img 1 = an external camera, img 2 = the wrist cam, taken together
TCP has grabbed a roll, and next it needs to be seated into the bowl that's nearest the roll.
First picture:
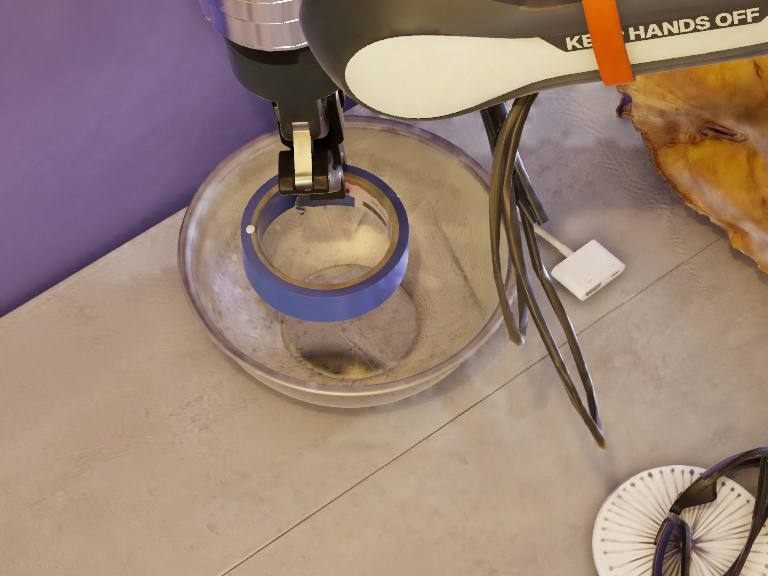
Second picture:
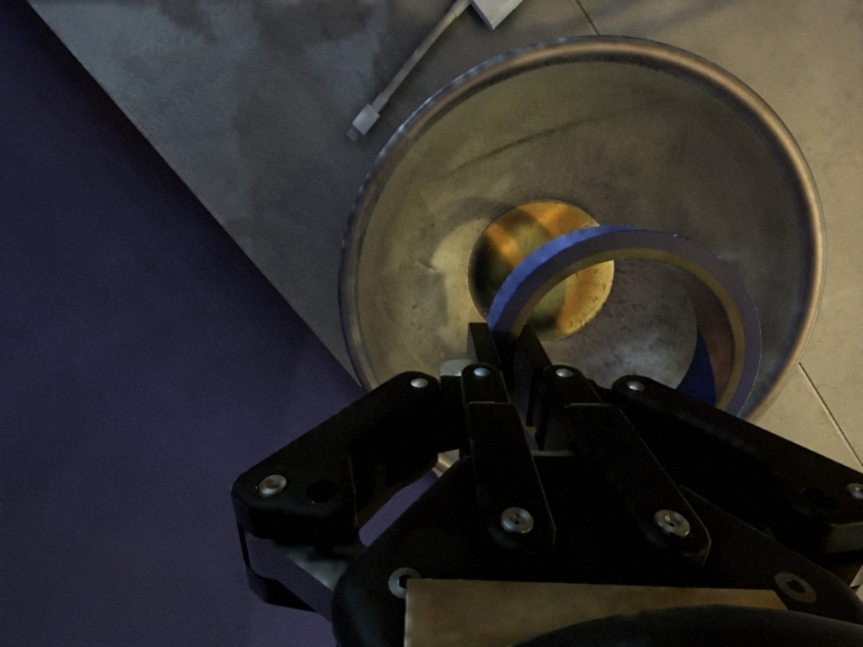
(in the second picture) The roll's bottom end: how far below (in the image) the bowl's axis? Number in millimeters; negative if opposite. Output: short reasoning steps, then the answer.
Leading end at (600, 343), bowl at (572, 305)
Gap along the axis ≈ 8.7 mm
Pushed straight in, it lands at (593, 337)
Its miss has a component of 32.1 px down in the image
Scale that way ≈ 2.3 px/mm
Offset = 32.1 / 2.3 = 14.0 mm
So: 14.0

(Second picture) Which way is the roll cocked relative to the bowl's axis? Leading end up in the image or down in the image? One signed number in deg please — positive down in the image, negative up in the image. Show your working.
Leading end at (600, 343)
20 mm back along its center line: (617, 361)
If it were straight, that would be at (617, 361)
The difference has a component of 0.2 px down in the image
At about 2.61 px/mm, that's 0.2 / 2.61 = 0.1 mm
Its rear end leans asin(0.1 / 20) = 0° that way
So: 0

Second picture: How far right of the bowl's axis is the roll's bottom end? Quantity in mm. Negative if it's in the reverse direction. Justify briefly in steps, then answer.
Leading end at (600, 343), bowl at (572, 305)
Gap along the axis ≈ 8.7 mm
Pushed straight in, it lands at (593, 337)
Its miss has a component of 24.1 px right
Scale that way ≈ 2.42 px/mm
Offset = 24.1 / 2.42 = 10.0 mm
So: 10.0
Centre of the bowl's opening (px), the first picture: (349, 248)
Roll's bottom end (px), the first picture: (325, 253)
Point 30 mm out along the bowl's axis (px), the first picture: (349, 217)
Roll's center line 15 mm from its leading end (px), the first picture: (325, 238)
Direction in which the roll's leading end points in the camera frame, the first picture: [-0.01, 0.56, 0.83]
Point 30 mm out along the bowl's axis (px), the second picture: (593, 325)
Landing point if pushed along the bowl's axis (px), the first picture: (325, 262)
